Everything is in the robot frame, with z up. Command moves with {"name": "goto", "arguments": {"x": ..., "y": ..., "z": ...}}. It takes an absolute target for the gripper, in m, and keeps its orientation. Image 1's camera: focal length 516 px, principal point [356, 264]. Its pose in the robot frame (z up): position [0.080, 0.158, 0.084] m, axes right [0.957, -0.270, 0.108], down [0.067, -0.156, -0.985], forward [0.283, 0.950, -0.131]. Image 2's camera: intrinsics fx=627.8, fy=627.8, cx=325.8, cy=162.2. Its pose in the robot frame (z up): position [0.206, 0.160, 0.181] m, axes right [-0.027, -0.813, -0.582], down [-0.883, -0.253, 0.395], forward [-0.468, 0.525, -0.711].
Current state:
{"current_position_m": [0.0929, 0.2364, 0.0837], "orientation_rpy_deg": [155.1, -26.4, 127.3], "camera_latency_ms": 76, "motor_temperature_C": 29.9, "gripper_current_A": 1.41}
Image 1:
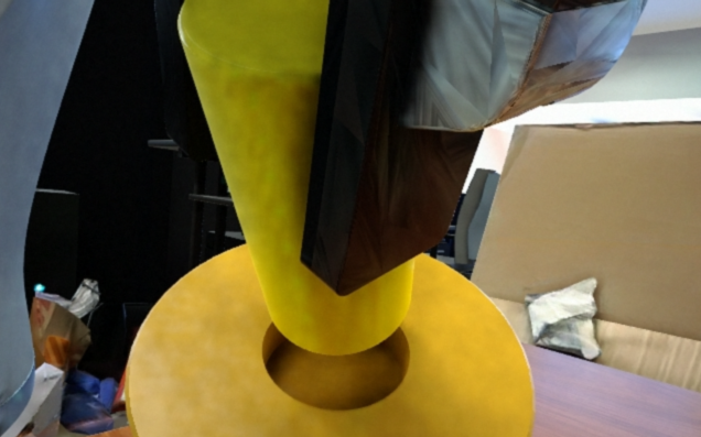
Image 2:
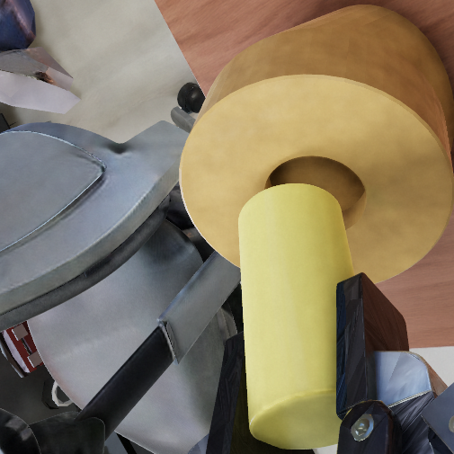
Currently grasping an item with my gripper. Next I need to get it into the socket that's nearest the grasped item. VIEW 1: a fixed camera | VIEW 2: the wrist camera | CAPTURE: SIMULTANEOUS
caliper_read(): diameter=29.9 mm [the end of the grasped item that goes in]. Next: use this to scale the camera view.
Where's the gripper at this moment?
[0.0929, 0.2364, 0.0837]
